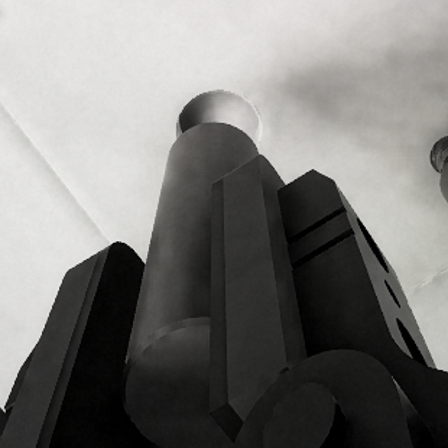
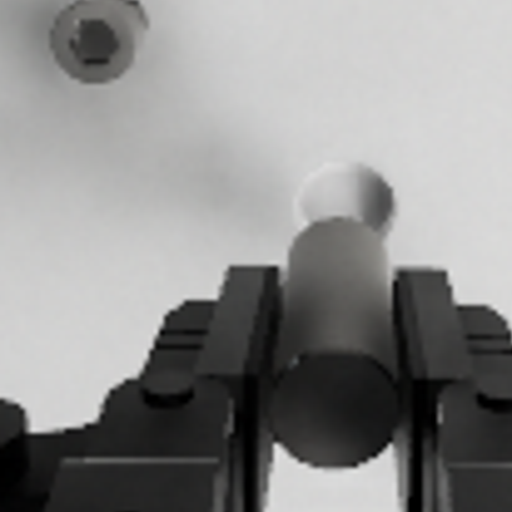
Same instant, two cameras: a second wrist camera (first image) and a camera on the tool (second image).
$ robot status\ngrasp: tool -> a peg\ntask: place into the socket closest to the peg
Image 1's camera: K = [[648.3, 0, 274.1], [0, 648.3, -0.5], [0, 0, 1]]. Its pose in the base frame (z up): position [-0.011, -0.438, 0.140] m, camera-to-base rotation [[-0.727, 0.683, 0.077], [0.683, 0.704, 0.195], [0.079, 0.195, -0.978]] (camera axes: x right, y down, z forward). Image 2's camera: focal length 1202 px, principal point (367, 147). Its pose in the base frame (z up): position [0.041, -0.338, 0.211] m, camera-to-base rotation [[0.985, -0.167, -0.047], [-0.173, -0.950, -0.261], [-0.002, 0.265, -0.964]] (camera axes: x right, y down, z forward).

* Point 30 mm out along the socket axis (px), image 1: (218, 204)
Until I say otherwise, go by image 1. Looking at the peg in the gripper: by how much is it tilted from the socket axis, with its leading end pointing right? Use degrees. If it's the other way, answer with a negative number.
1
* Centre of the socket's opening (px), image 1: (219, 130)
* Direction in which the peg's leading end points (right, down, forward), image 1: [-0.07, -0.21, 0.98]
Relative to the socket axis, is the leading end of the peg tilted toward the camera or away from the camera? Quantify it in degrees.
Toward, 1°
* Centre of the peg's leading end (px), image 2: (338, 264)
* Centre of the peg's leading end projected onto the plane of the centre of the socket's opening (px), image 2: (341, 222)
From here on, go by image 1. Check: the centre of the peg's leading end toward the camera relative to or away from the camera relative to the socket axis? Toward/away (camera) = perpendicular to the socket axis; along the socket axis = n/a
Toward
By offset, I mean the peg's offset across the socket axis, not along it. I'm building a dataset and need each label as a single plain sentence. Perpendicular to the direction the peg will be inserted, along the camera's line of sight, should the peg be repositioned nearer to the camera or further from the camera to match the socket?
It should be repositioned further from the camera.
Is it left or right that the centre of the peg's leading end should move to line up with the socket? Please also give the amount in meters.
Right, 0.001 m
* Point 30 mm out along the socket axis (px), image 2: (341, 272)
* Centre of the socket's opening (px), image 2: (345, 209)
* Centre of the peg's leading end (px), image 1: (214, 164)
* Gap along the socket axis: 0.020 m
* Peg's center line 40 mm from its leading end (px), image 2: (335, 376)
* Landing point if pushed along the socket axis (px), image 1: (215, 120)
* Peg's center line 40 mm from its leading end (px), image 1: (206, 326)
